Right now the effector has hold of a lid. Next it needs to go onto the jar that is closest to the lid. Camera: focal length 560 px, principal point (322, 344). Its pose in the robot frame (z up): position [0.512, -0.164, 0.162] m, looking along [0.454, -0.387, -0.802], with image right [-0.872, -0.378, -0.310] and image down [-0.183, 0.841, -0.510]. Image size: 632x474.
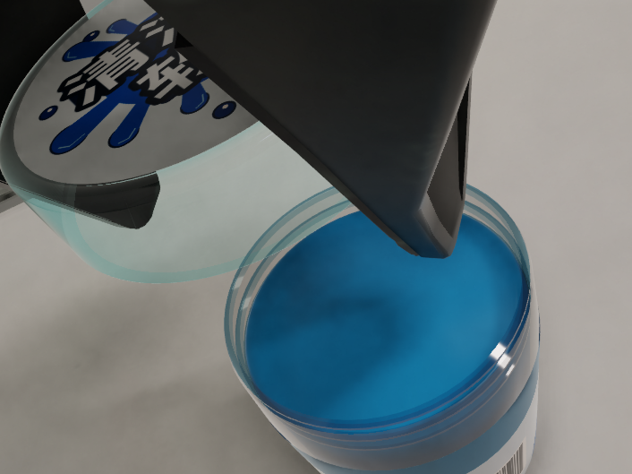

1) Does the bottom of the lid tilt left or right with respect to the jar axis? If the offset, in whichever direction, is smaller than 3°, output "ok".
ok

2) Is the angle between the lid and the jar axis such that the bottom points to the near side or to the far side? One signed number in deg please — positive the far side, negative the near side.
-1

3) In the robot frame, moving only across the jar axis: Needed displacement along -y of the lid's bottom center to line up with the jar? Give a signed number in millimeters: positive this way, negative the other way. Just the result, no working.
-4

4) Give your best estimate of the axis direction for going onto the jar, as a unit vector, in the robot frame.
[0.00, 0.00, -1.00]

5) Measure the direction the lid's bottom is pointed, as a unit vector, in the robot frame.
[-0.01, 0.00, -1.00]

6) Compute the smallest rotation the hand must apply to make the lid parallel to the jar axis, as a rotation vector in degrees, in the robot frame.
[0, -1, 0]

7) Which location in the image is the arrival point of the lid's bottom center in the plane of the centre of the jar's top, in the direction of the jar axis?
(299, 256)

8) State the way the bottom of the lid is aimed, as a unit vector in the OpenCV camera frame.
[0.32, 0.51, 0.80]

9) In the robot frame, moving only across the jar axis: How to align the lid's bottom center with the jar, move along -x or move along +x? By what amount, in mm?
17 mm -x

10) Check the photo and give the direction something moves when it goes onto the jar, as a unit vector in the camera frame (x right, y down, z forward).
[0.31, 0.51, 0.80]

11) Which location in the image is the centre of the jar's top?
(364, 282)

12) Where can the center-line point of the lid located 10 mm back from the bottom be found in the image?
(201, 75)

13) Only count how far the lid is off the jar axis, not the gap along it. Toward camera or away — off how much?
15 mm away from the camera.

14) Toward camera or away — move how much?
15 mm toward the camera.

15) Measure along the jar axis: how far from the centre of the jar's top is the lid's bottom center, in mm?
34 mm

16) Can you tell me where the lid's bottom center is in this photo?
(230, 128)
